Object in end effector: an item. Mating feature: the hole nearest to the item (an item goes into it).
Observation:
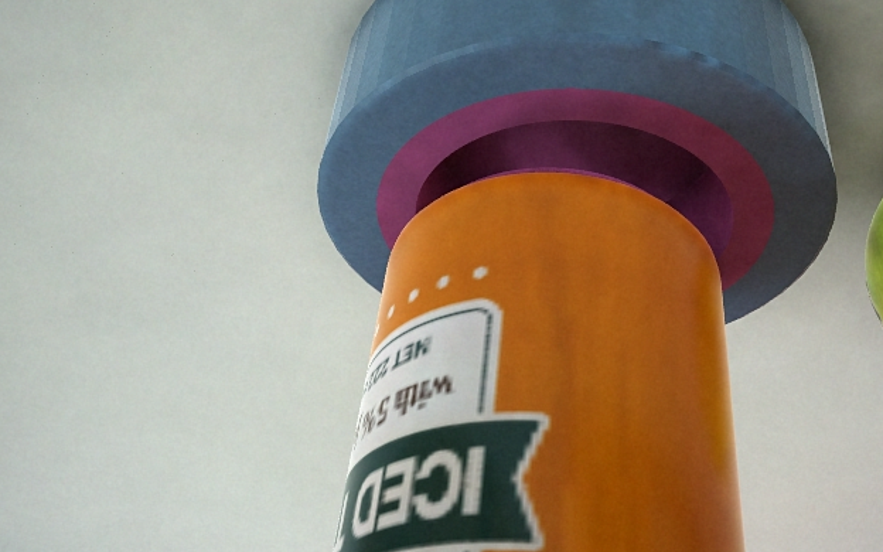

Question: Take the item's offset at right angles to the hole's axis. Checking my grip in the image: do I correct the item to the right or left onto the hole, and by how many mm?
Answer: Right, 3.2 mm
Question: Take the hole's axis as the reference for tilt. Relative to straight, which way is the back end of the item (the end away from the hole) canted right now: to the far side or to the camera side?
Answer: Camera side
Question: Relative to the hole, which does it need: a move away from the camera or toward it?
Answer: away
